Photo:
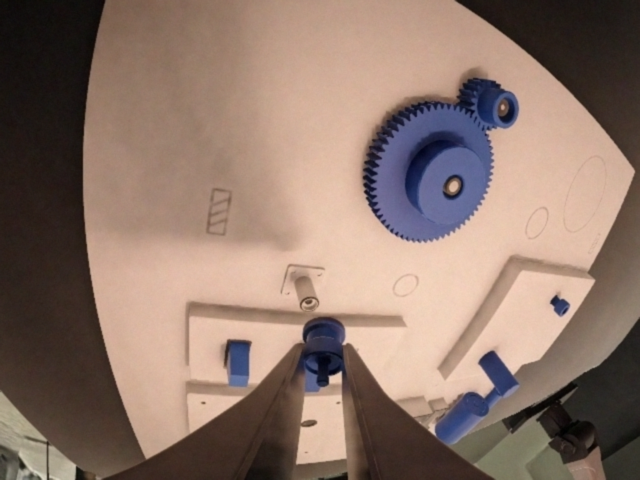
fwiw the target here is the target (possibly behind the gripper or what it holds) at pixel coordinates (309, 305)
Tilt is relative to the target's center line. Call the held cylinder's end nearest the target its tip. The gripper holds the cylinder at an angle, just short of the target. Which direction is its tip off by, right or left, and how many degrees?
Right, 14 degrees

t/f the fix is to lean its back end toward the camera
false

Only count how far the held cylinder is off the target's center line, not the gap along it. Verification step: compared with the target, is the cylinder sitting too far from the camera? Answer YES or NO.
NO
